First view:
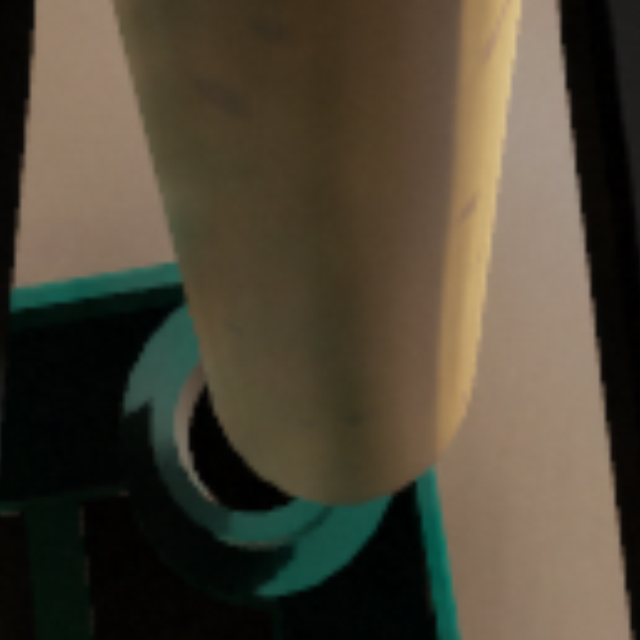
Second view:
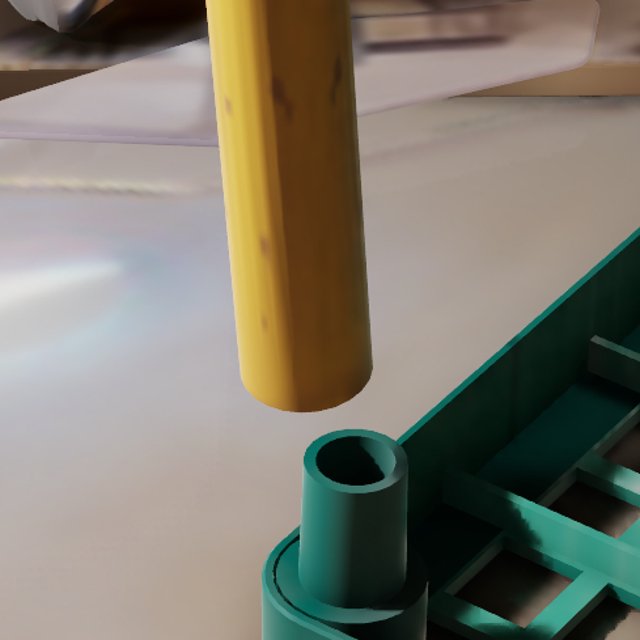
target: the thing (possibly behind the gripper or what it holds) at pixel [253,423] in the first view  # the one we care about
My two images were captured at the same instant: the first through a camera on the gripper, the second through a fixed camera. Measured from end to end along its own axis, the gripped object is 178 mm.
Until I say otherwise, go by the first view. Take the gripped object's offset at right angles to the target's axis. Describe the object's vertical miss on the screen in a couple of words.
Too far up
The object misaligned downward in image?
No
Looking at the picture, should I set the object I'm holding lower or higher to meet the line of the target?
lower
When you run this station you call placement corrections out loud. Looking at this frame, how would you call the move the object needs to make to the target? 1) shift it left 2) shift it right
1
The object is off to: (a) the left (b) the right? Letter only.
b
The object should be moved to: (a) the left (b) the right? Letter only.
a
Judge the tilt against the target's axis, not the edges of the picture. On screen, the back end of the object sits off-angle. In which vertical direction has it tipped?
Up
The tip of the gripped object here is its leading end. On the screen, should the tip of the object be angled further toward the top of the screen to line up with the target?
Yes
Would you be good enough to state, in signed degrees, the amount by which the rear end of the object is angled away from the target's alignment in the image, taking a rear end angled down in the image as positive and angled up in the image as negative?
-6.7°
